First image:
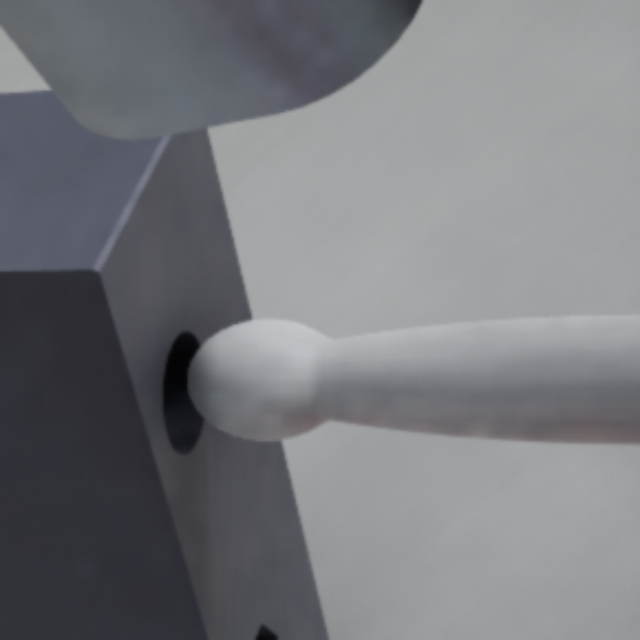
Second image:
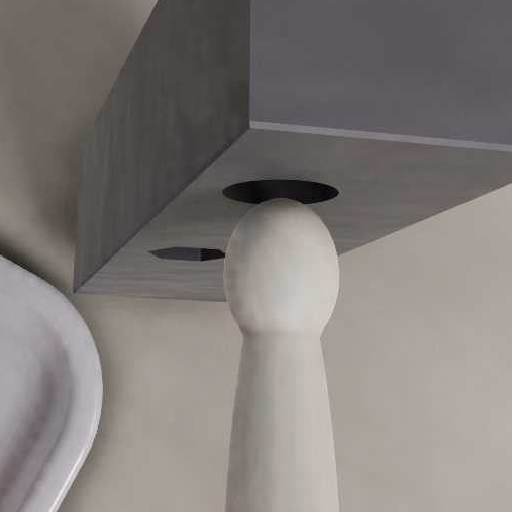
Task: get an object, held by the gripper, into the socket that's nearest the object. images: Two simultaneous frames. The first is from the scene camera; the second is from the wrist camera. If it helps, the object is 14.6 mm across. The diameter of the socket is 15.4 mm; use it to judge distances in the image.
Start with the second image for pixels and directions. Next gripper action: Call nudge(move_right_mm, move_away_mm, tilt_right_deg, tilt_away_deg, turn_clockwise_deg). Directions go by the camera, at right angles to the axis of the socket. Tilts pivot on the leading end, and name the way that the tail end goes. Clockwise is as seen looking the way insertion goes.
nudge(-0.1, 3.0, 0, 0, 0)
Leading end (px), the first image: [190, 380]
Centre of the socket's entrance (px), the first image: [185, 393]
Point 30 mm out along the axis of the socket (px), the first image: [426, 397]
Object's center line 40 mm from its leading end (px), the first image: [522, 380]
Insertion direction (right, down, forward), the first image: [-0.88, -0.06, 0.47]
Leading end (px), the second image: [281, 199]
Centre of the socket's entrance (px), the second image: [280, 193]
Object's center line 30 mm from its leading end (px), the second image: [281, 436]
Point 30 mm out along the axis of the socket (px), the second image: [279, 424]
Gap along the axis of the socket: 1.5 mm
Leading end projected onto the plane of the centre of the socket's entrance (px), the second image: [281, 188]
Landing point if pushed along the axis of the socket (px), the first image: [178, 380]
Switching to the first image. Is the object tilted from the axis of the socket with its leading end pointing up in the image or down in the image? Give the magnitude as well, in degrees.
Down, 1 deg
